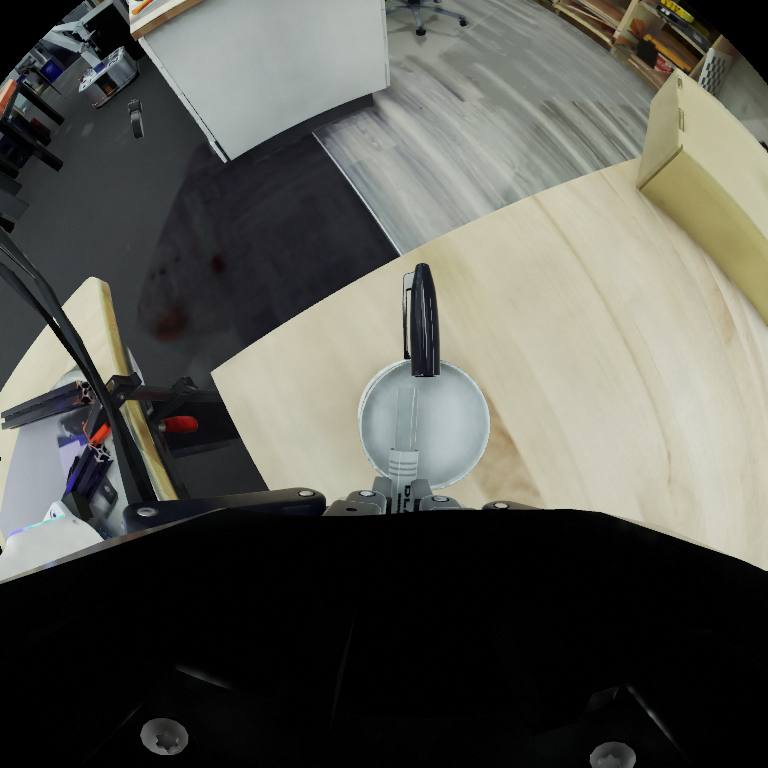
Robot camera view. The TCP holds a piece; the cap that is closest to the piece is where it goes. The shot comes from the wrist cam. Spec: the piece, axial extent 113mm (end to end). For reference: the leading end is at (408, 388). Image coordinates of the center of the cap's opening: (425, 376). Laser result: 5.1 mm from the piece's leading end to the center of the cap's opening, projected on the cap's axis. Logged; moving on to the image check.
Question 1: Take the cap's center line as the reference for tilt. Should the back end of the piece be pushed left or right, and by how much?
Right, 4°
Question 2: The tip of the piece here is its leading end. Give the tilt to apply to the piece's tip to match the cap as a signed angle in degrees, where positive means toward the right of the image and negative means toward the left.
-4°
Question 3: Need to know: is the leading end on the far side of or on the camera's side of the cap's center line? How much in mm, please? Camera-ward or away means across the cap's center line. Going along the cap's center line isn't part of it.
Unclear from this view: somewhere between 16.0 mm to the camera's side and 8.0 mm to the far side. I'd look again from closer, or from another side.
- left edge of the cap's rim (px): (413, 376)
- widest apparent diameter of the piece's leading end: 21 px
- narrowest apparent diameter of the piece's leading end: 1 px
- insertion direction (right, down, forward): [-0.01, -1.00, 0.05]
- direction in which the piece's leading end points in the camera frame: [0.06, -1.00, 0.06]
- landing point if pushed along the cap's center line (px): (408, 376)
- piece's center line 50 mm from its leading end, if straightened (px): (408, 501)
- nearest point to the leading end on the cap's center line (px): (426, 387)
